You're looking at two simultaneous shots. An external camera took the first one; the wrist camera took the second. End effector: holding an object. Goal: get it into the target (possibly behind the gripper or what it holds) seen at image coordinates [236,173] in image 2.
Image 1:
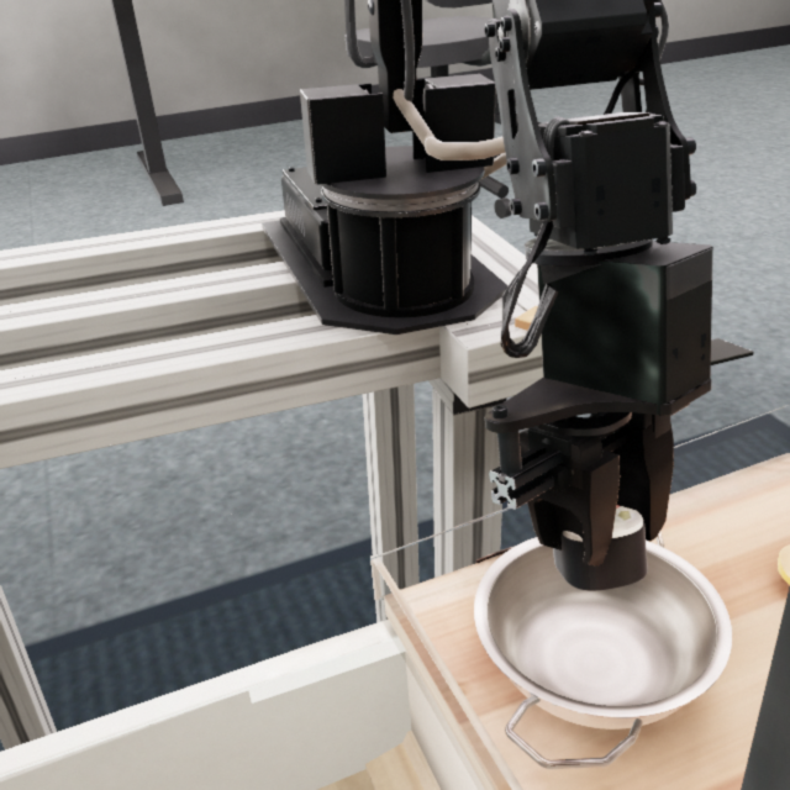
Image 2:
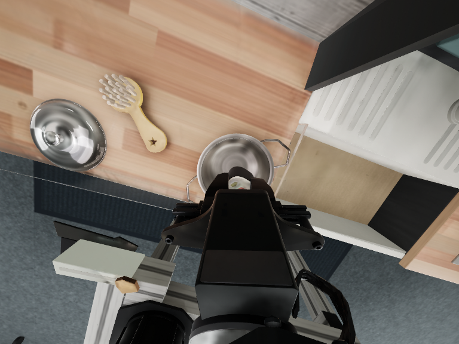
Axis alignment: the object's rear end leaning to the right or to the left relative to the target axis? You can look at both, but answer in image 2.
Left

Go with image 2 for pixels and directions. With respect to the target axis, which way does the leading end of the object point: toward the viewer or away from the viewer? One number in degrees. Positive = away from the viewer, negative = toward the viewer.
-12

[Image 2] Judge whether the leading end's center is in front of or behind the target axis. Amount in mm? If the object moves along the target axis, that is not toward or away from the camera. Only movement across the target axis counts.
Behind, 0.3 mm
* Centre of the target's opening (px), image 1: (597, 611)
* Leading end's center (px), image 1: (600, 567)
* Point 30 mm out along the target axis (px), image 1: (603, 552)
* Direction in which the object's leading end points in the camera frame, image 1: [0.16, 0.94, 0.30]
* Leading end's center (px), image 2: (238, 180)
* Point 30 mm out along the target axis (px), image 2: (238, 182)
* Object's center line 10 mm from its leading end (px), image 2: (238, 185)
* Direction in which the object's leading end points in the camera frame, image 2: [0.05, -0.50, 0.86]
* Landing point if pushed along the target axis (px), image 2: (236, 173)
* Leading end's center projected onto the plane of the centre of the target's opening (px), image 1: (596, 611)

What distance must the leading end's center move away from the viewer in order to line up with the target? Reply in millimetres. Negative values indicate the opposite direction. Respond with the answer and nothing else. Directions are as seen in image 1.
0.3

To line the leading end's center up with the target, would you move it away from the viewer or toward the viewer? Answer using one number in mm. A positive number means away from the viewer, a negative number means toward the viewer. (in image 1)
0.3

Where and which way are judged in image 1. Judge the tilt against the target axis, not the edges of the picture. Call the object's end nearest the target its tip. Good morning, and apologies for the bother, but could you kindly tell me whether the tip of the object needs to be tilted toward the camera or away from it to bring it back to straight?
Away

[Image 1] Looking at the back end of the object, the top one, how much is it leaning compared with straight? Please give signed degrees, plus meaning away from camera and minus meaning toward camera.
+11°
